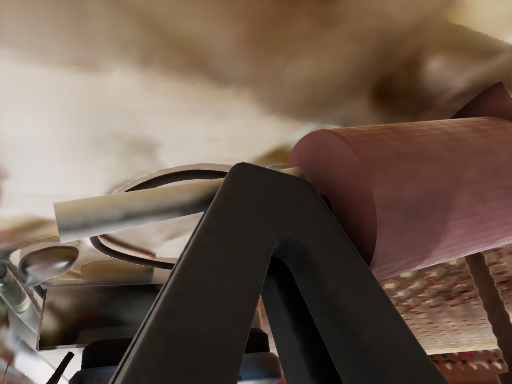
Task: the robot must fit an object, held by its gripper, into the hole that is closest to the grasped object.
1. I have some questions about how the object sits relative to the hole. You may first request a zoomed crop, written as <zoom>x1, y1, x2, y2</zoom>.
<zoom>100, 10, 380, 290</zoom>
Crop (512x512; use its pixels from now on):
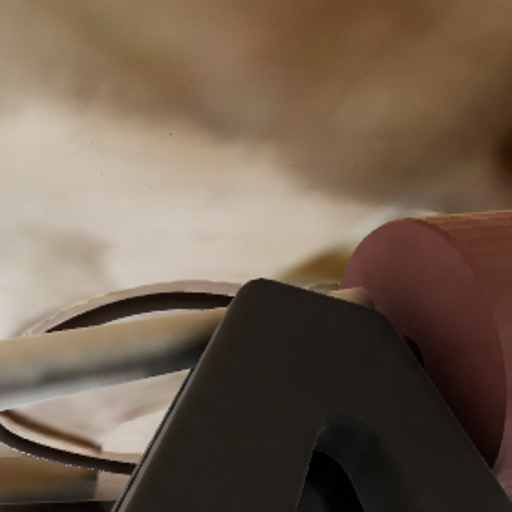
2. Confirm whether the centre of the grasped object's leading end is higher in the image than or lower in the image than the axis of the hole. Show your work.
Leading end at (362, 308), hole at (406, 365)
Gap along the axis ≈ 2.1 mm
Pushed straight in, it lands at (380, 306)
Its miss has a component of 62.9 px up in the image
Scale that way ≈ 10.27 px/mm
Offset = 62.9 / 10.27 = 6.1 mm
Final answer: higher
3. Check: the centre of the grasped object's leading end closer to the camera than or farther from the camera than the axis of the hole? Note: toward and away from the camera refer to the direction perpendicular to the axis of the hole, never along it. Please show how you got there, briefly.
Leading end at (362, 308), hole at (406, 365)
Gap along the axis ≈ 2.1 mm
Pushed straight in, it lands at (380, 306)
Its miss has a component of 15.8 px farther from the camera
Scale that way ≈ 5.7 px/mm
Offset = 15.8 / 5.7 = 2.8 mm
Final answer: farther
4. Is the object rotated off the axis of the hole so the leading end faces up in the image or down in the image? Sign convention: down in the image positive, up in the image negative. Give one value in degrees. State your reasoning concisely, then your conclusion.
Leading end at (362, 308)
30 mm back along its center line: (51, 365)
If it were straight, that would be at (48, 350)
The difference has a component of 15.3 px down in the image
At about 12.3 px/mm, that's 15.3 / 12.3 = 1.2 mm
Its rear end leans asin(1.2 / 30) = 2° that way, so its leading end points up in the image
Final answer: -2
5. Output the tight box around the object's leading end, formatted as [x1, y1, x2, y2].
[351, 287, 374, 329]
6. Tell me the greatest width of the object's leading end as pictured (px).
43
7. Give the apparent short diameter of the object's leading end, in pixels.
22
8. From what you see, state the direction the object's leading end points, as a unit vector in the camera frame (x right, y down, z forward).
[0.89, -0.17, 0.43]
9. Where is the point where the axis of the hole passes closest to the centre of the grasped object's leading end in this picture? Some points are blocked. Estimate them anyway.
(388, 369)
